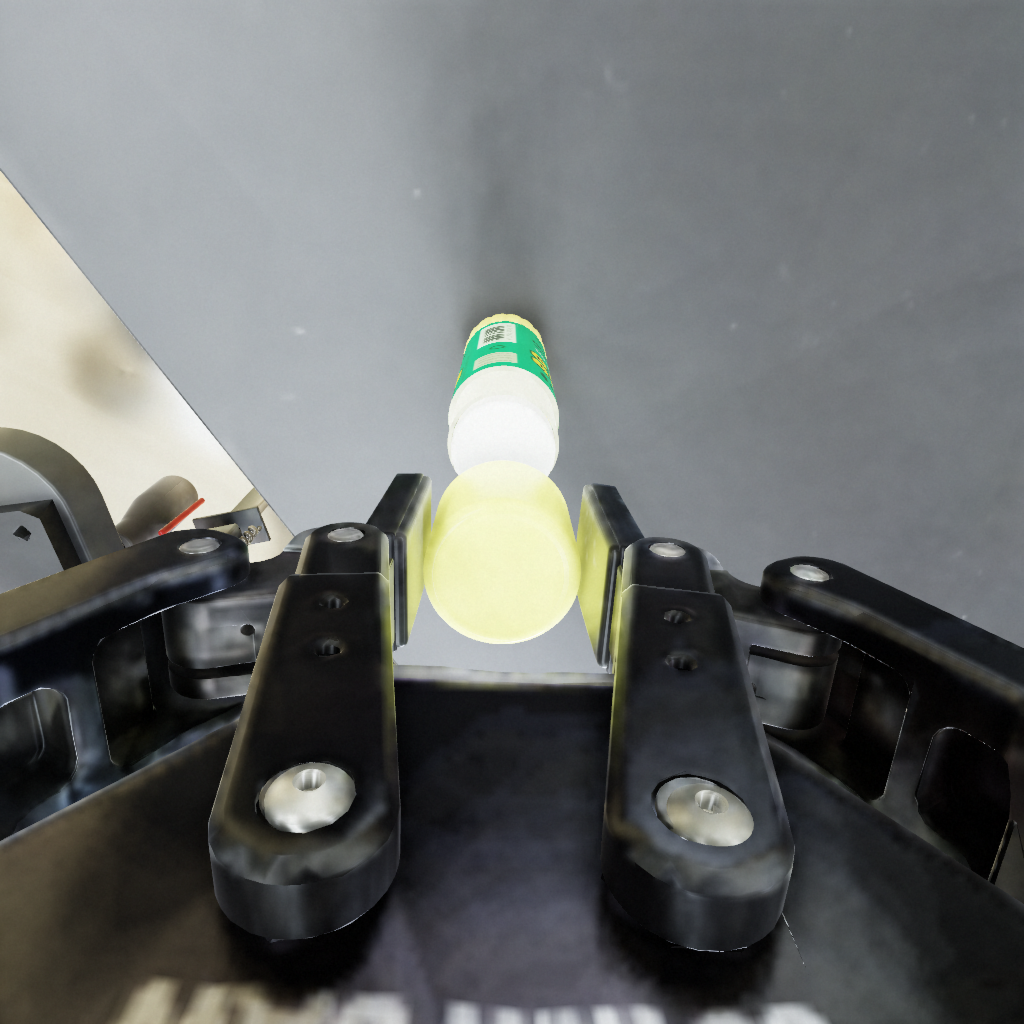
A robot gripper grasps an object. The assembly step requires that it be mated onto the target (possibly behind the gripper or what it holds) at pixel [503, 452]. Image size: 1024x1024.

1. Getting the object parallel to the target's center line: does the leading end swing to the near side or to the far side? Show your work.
Leading end at [502, 524]
20 mm back along its center line: [502, 558]
If it were straight, that would be at [501, 567]
The difference has a component of 9.0 px to the near side
At about 4.29 px/mm, that's 9.0 / 4.29 = 2.1 mm
Its rear end leans asin(2.1 / 20) = 6° that way, so its leading end points to the far side
So: Near side
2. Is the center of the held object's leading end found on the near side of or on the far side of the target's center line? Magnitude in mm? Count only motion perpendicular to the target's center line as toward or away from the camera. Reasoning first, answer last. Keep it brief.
Leading end at [502, 524], target at [503, 452]
Gap along the axis ≈ 9.8 mm
Pushed straight on, it lands at [502, 507]
Its miss has a component of 54.5 px to the far side
Scale that way ≈ 3.86 px/mm
Offset = 54.5 / 3.86 = 14.1 mm
So: 14.1 mm to the far side
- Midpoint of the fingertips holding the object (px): [503, 523]
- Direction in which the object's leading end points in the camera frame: [-0.01, -0.33, 0.95]
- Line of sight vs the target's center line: 20°
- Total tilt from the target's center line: 6°
